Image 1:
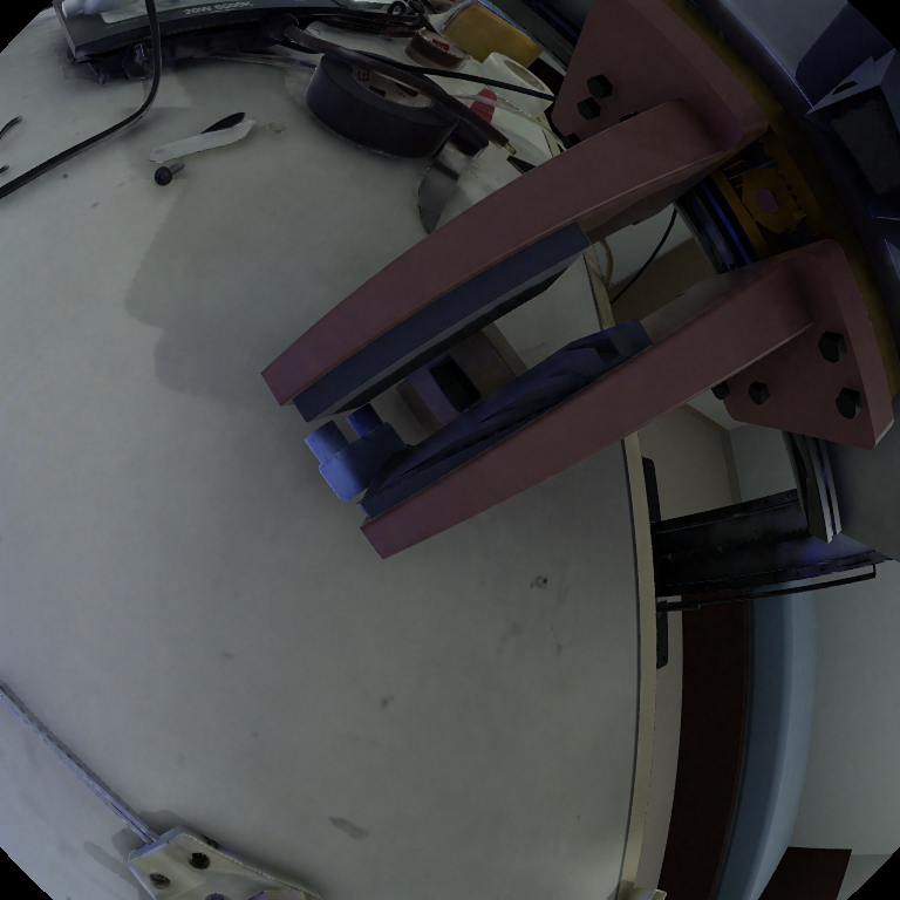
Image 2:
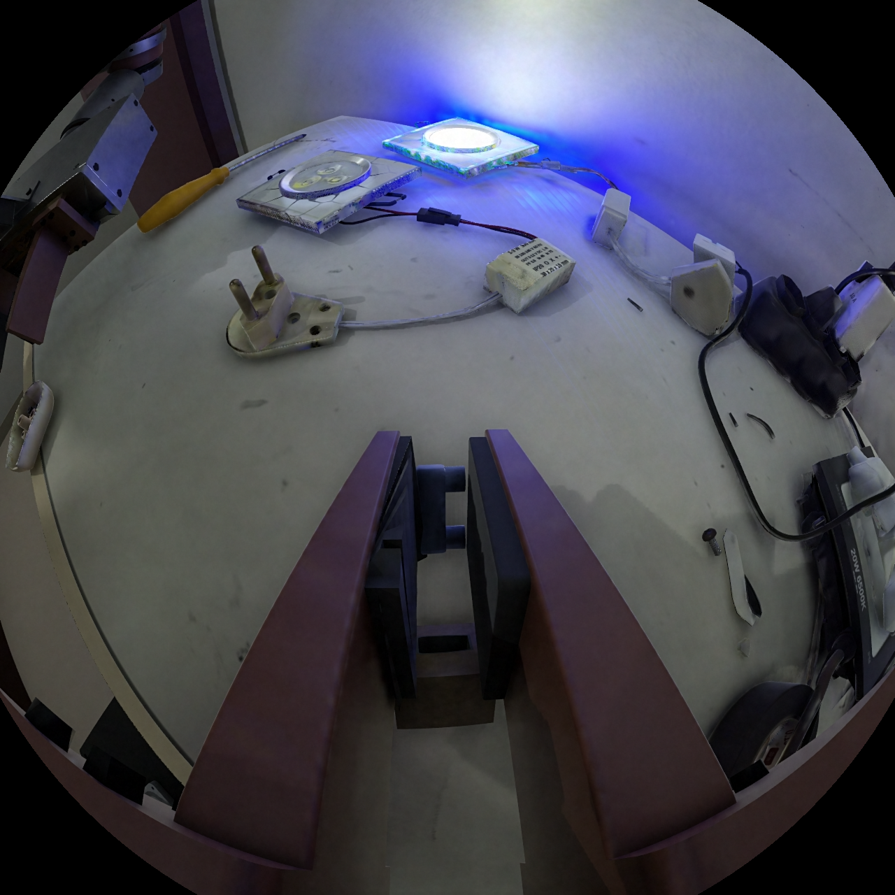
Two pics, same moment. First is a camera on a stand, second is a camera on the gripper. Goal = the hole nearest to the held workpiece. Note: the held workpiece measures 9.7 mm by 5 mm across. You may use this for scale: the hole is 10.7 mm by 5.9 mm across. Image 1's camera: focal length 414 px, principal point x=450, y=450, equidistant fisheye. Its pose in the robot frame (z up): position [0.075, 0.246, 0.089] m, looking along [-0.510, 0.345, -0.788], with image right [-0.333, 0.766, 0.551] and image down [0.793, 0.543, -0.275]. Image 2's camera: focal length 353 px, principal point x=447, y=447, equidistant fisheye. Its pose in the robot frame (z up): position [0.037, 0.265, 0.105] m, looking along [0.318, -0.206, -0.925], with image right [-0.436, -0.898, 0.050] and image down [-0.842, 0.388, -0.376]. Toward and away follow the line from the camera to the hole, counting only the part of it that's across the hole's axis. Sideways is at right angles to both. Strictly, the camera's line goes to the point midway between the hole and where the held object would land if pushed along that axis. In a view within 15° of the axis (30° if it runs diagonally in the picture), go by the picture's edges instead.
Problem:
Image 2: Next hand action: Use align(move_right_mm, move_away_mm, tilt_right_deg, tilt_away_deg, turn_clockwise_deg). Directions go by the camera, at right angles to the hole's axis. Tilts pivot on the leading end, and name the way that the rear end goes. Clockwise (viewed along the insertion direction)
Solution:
align(0.2, -8.2, 1, 7, -2)

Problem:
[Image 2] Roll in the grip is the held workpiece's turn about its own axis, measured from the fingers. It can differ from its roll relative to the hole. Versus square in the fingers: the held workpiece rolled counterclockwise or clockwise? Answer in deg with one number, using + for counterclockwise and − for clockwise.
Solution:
3
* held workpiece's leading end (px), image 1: x=382, y=430
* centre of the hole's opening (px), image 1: x=454, y=384
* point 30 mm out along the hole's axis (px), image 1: x=386, y=425
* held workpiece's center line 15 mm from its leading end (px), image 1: x=342, y=458
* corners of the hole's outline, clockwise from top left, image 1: x=427, y=371, x=449, y=353, x=482, y=398, x=459, y=414
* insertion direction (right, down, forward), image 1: [0.30, -0.32, 0.90]
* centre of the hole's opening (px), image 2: x=443, y=643
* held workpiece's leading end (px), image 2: x=441, y=550
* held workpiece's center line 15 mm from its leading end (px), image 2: x=439, y=482
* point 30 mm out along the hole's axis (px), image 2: x=442, y=505
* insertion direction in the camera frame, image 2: [0.00, 1.00, 0.09]
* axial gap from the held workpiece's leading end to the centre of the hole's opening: 18.1 mm
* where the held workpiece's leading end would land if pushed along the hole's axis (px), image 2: x=442, y=622
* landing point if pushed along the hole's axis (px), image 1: x=422, y=405
